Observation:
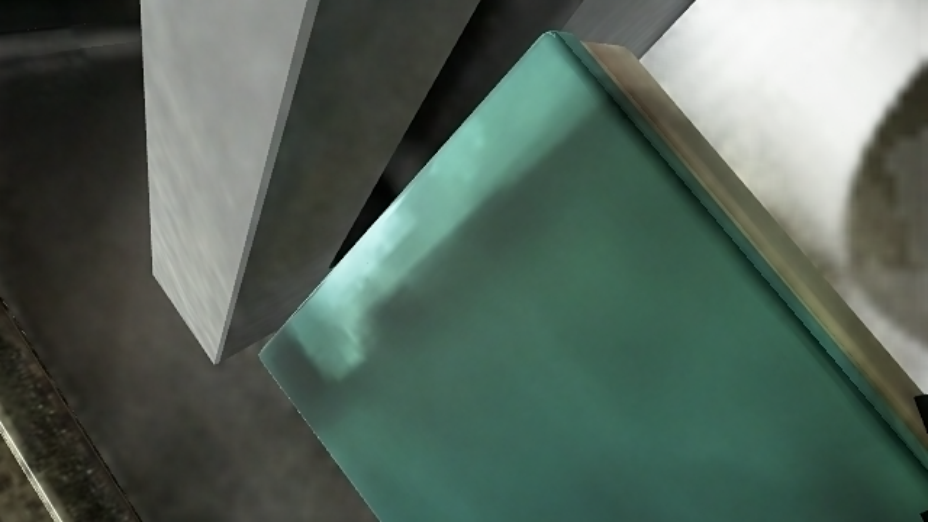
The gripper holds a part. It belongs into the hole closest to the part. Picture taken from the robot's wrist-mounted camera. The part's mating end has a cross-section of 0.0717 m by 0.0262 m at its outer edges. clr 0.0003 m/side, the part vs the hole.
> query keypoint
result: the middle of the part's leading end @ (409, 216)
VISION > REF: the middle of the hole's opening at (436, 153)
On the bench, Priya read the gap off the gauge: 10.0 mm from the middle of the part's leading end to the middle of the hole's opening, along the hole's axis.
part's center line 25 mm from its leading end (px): (512, 348)
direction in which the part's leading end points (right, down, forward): [-0.62, -0.78, 0.07]
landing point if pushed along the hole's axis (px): (370, 165)
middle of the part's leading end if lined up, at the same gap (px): (468, 196)
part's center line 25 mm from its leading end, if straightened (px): (510, 350)

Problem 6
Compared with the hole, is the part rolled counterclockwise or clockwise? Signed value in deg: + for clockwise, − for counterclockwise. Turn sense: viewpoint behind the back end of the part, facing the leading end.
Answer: 14.5

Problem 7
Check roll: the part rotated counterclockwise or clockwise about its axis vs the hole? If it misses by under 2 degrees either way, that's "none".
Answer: clockwise

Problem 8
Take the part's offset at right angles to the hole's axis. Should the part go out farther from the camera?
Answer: Yes

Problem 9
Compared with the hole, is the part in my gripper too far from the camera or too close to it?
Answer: It's too close to the camera.

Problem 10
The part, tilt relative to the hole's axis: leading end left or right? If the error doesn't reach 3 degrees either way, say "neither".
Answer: neither

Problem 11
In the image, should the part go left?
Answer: No

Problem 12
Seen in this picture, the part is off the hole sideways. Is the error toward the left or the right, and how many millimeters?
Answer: Toward the left, 9.9 mm

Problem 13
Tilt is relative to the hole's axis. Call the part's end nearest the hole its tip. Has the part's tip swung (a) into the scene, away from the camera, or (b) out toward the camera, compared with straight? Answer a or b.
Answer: b

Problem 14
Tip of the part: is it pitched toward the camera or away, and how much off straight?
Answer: Toward, 1.9°
